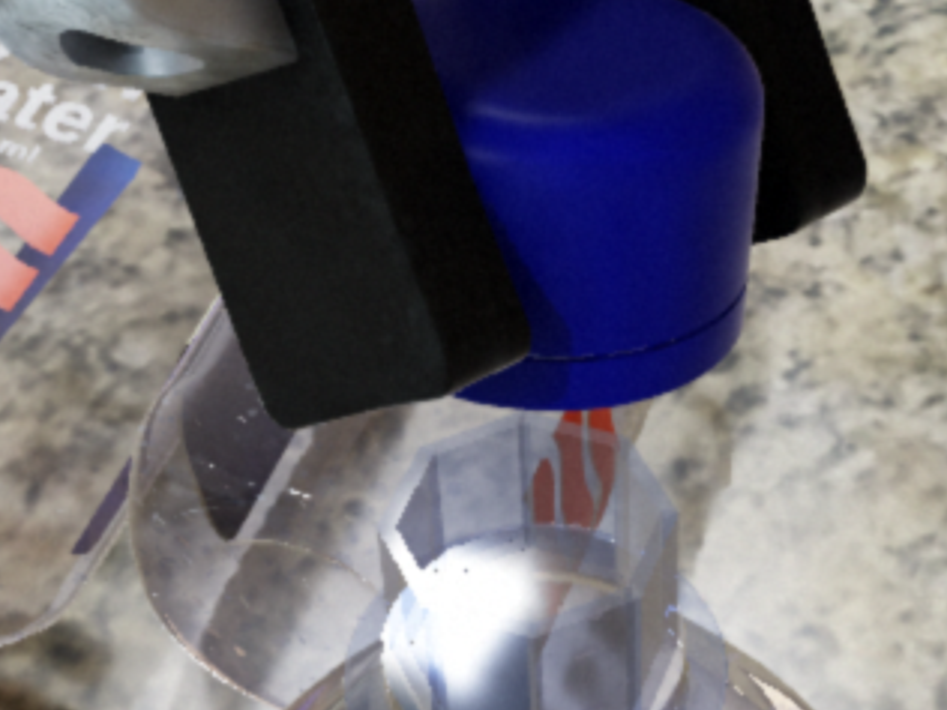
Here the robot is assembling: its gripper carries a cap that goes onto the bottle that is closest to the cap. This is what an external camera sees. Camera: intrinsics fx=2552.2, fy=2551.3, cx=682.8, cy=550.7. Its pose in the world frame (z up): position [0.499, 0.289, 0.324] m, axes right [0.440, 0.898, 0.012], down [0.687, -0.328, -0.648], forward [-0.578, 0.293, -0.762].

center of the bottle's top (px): (528, 519)
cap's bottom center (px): (541, 304)
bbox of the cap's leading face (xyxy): [337, 208, 742, 413]
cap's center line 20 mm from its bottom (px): (553, 47)
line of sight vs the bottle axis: 41 deg
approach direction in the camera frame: [-0.01, 0.65, 0.76]
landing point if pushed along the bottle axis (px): (551, 526)
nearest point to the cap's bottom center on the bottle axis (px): (516, 297)
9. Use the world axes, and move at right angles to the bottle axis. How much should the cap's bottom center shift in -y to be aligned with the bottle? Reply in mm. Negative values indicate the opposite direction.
1.4
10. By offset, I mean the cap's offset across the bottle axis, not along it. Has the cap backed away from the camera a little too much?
No
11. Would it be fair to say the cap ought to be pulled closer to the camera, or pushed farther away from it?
pushed
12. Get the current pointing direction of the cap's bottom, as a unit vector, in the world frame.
[0.20, -0.16, -0.97]
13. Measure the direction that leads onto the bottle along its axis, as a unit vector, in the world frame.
[0.00, 0.00, -1.00]
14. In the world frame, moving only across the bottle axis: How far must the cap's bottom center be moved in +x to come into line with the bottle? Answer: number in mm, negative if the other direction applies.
-1.5
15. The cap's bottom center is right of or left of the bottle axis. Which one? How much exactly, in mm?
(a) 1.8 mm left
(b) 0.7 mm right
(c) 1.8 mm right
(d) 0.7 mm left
c
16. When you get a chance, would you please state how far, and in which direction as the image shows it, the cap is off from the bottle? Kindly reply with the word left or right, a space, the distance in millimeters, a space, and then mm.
right 1.8 mm
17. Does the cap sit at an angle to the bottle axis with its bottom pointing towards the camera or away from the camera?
towards
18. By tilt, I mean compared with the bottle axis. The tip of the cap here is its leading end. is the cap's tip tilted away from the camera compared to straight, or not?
no
